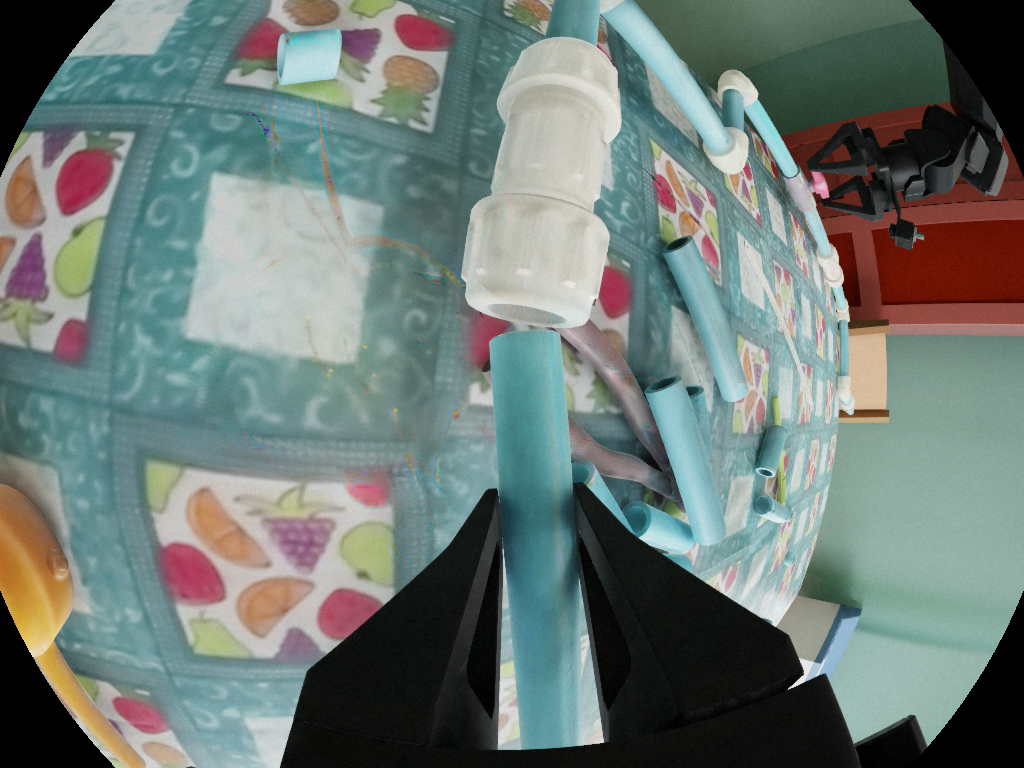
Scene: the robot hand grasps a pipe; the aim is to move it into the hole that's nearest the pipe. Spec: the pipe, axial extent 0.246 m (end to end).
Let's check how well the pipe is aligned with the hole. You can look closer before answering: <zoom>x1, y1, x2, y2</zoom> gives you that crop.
<zoom>370, 220, 690, 540</zoom>
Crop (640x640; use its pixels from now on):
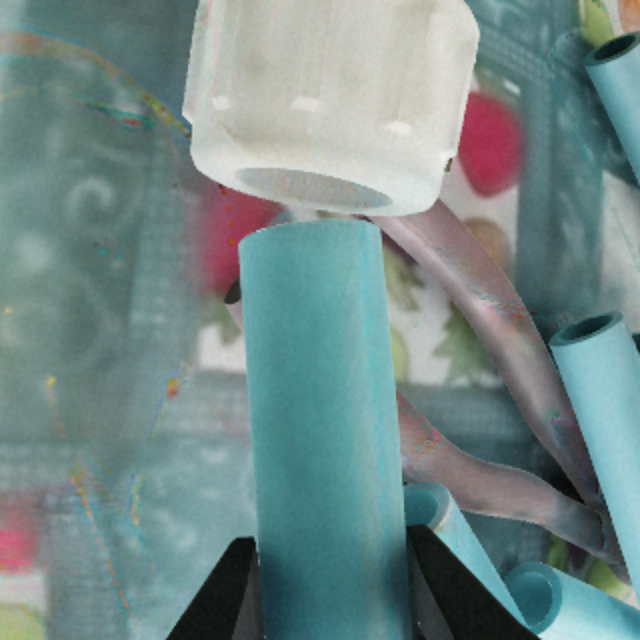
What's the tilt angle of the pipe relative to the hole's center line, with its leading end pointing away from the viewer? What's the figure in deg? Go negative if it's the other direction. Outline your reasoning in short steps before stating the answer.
If it were straight, the pipe would be seen about 82° from end-on
It's seen about 75° from end-on
Its back end leans 82 - 75 = 7° toward the viewer, so its leading end points away from the viewer
=> 7
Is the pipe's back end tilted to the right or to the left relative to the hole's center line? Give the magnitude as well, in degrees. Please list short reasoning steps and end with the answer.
Leading end at (309, 232)
50 mm back along its center line: (333, 575)
If it were straight, that would be at (251, 562)
The difference has a component of 81.1 px to the right
At about 6.81 px/mm, that's 81.1 / 6.81 = 11.9 mm
Its back end leans asin(11.9 / 50) = 14° that way, so its leading end points to the left
=> right, 14°
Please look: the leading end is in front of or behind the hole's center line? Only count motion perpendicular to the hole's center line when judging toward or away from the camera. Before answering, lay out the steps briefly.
Leading end at (309, 232), hole at (312, 189)
Gap along the axis ≈ 5.3 mm
Pushed straight in, it lands at (315, 198)
Its miss has a component of 8.1 px away from the viewer
Scale that way ≈ 1.31 px/mm
Offset = 8.1 / 1.31 = 6.2 mm
=> behind
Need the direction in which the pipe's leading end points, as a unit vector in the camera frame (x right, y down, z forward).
[-0.07, -0.99, 0.13]
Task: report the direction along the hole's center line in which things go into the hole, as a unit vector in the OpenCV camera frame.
[0.17, -0.99, 0.01]
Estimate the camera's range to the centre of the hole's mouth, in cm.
10.7 cm
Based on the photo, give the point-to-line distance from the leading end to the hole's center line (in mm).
6.2 mm
